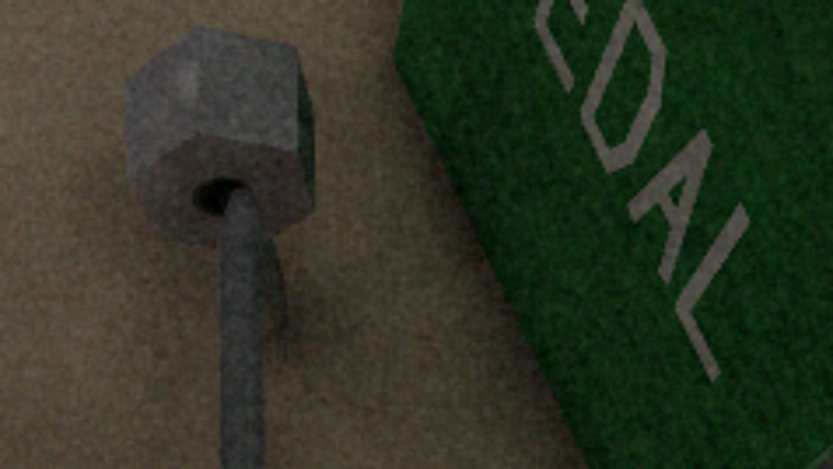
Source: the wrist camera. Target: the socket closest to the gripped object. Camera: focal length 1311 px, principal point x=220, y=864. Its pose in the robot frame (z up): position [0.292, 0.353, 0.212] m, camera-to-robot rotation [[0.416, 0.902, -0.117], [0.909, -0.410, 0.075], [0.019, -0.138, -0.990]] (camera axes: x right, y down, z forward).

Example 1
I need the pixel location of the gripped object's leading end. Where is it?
x=240, y=192
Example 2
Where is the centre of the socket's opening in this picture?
x=223, y=197
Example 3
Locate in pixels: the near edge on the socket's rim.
x=222, y=180
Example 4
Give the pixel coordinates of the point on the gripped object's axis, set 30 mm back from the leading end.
x=241, y=402
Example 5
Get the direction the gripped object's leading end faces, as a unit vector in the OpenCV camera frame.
[0.00, -0.99, 0.15]
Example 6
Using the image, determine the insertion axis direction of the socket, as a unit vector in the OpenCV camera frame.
[-0.01, -0.99, 0.14]
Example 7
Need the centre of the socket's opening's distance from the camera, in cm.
20.3 cm
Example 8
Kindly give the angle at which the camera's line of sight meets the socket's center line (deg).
55.1 degrees
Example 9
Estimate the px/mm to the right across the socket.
7.2
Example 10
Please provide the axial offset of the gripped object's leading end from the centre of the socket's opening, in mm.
3 mm
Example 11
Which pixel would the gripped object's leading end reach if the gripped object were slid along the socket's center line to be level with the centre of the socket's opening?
x=240, y=171
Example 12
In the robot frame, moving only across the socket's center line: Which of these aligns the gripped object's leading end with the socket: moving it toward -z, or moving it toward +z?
-z
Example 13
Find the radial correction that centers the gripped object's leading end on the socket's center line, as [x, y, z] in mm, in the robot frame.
[-0.9, -2.0, -5.3]
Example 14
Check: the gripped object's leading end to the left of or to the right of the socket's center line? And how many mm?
Right, 2 mm
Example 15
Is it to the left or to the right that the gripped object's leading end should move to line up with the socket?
Left
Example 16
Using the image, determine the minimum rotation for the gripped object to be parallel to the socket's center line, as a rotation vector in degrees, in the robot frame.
[0, 0, 0]
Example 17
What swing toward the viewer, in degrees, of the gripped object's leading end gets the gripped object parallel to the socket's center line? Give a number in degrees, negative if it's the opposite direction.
+0.5
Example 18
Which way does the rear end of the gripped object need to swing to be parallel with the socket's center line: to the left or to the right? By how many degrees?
Right, 0.3 degrees
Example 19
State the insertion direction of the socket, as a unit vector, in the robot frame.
[-0.91, 0.41, 0.00]
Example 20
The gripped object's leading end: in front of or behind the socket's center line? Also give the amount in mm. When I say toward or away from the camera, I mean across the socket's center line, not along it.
In front, 5 mm
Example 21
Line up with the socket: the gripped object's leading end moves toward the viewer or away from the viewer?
Away
